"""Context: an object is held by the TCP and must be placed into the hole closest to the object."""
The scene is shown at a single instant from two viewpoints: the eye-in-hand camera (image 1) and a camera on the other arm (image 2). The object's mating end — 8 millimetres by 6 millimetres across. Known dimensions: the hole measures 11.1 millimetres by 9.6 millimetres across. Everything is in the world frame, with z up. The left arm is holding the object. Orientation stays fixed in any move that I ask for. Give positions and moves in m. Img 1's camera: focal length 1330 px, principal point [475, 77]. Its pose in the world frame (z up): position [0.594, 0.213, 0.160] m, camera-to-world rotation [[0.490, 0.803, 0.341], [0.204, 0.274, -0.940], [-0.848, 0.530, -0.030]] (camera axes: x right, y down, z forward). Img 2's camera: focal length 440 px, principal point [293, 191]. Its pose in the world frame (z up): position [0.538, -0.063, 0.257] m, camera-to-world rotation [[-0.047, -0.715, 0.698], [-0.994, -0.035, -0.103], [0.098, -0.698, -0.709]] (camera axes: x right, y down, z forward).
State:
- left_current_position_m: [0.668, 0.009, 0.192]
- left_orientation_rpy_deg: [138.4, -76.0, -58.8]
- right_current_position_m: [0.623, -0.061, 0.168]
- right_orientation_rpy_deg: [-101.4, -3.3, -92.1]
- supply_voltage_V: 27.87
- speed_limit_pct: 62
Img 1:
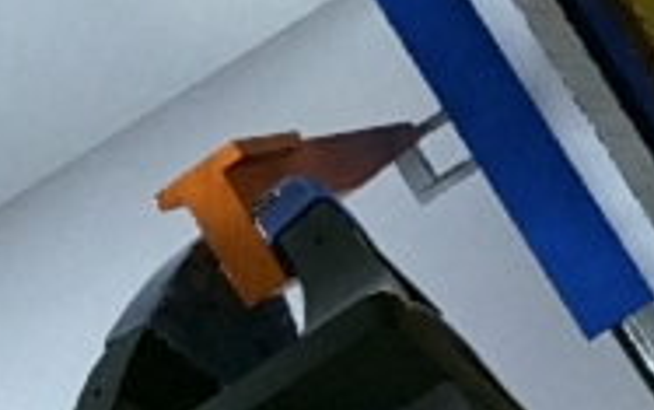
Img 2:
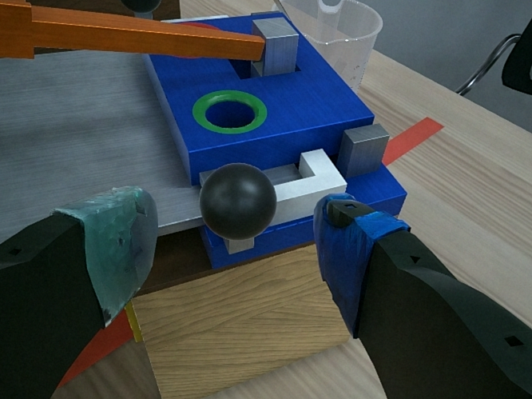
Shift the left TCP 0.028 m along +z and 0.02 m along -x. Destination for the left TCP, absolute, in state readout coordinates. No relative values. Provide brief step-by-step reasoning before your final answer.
Now at [0.668, 0.009, 0.192]
Move by [-0.020, 0.000, 0.028]
x: 0.668 - 0.020 = 0.648
y: 0.009 + 0.000 = 0.009
z: 0.192 + 0.028 = 0.220
Final answer: [0.648, 0.009, 0.220]
